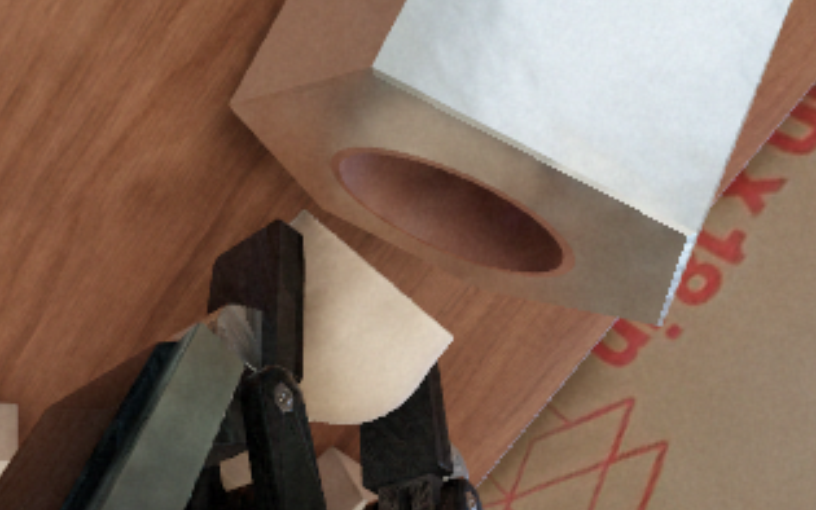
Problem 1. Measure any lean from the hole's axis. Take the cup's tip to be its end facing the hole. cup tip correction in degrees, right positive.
-15
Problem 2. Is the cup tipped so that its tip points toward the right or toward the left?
Its tip points toward the right.
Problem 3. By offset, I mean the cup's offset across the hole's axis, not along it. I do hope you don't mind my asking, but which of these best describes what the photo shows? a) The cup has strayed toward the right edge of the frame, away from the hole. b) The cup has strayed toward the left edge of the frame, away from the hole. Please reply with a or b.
b
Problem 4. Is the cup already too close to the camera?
No
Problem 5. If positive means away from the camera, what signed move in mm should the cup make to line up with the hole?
-19 mm
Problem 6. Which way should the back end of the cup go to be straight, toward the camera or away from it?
Toward the camera, by 10°.
